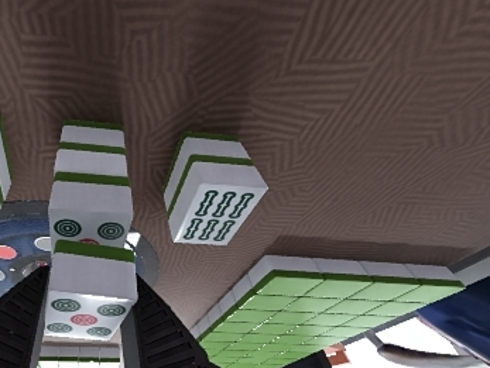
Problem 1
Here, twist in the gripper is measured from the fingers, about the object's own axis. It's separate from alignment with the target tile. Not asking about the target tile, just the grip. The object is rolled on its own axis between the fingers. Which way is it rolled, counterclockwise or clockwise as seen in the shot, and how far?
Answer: Clockwise, 5°
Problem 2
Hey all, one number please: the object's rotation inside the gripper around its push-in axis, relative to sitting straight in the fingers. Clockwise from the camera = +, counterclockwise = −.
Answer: 5°
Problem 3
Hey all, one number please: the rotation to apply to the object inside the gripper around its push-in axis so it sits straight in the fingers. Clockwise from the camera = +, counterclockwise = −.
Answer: -5°
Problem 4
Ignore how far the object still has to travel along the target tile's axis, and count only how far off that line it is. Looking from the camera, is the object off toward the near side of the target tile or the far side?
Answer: Far side
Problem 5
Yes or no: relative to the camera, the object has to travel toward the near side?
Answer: Yes
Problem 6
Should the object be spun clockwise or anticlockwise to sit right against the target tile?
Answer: anticlockwise
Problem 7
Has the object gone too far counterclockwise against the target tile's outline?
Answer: No
